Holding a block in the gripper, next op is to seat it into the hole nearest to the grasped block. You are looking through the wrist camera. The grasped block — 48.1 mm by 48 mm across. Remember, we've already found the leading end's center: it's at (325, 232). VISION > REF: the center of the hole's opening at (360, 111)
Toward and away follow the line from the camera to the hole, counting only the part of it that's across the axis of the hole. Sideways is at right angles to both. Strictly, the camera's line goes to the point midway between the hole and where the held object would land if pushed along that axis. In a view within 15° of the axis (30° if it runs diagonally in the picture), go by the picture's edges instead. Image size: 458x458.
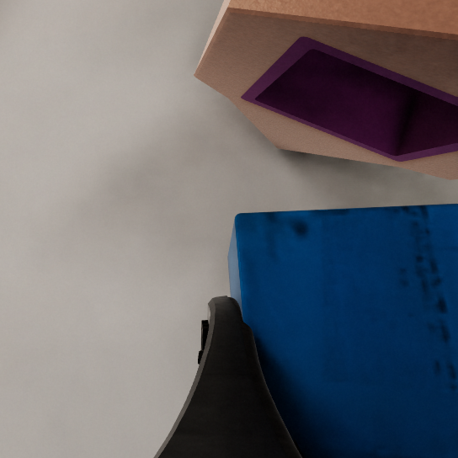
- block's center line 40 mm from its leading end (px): (352, 407)

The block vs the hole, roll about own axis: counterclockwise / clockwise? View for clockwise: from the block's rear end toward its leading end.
counterclockwise

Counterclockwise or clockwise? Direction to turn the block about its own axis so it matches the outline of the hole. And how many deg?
clockwise, 13 degrees
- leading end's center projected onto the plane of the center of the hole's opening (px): (371, 107)
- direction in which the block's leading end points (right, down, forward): [-0.01, -0.93, 0.36]
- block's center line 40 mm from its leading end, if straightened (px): (271, 384)

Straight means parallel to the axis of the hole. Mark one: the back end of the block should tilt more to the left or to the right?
left

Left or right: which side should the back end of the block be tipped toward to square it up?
Left

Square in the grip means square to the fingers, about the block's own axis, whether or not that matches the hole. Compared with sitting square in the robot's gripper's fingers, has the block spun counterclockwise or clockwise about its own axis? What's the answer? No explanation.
counterclockwise

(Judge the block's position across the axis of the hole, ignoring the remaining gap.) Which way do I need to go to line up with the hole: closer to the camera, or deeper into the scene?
Deeper into the scene.

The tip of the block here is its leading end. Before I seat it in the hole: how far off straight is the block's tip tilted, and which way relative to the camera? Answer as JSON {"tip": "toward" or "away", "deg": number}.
{"tip": "away", "deg": 7}

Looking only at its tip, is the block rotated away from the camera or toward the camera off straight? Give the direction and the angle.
Away from the camera, 7°
